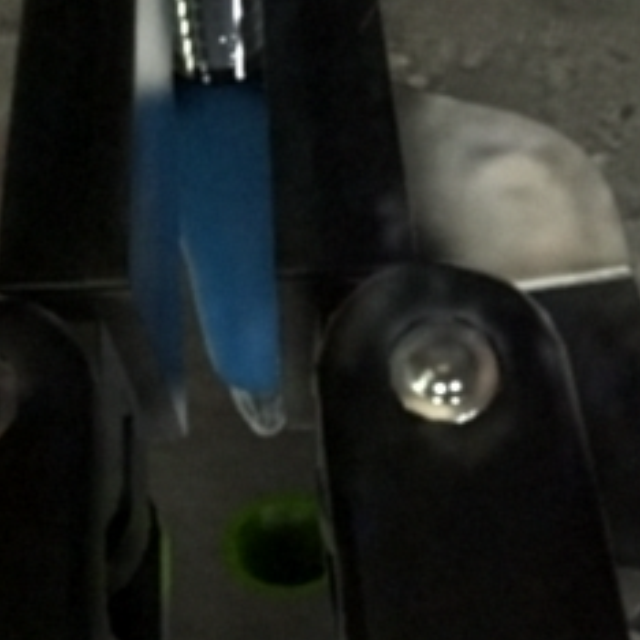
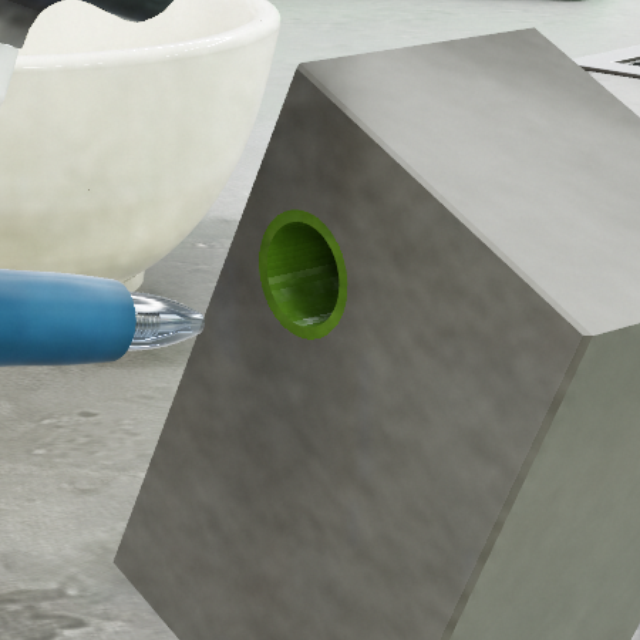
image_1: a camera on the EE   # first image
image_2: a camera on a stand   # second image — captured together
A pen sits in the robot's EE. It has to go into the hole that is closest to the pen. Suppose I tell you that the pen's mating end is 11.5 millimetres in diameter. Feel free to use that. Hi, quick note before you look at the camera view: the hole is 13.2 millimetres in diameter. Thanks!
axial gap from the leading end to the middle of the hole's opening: 17.7 mm
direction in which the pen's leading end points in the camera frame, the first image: [0.01, 0.72, 0.69]
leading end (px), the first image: (268, 426)

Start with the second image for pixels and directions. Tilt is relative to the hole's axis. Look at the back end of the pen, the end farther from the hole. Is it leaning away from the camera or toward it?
Toward it
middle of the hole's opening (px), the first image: (289, 543)
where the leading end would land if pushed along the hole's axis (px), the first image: (281, 527)

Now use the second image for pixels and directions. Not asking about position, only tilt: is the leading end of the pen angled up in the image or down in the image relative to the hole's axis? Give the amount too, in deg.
down, 11°
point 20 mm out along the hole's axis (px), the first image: (275, 427)
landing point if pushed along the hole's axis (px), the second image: (306, 296)
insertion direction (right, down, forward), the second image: [0.73, -0.15, 0.67]
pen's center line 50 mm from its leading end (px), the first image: (226, 78)
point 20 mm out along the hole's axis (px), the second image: (177, 302)
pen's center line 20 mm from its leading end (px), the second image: (63, 318)
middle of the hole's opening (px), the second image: (302, 274)
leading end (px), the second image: (196, 321)

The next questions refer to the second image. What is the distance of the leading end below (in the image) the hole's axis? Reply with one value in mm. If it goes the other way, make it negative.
2.7

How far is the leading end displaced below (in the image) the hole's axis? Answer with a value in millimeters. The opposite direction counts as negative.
2.7
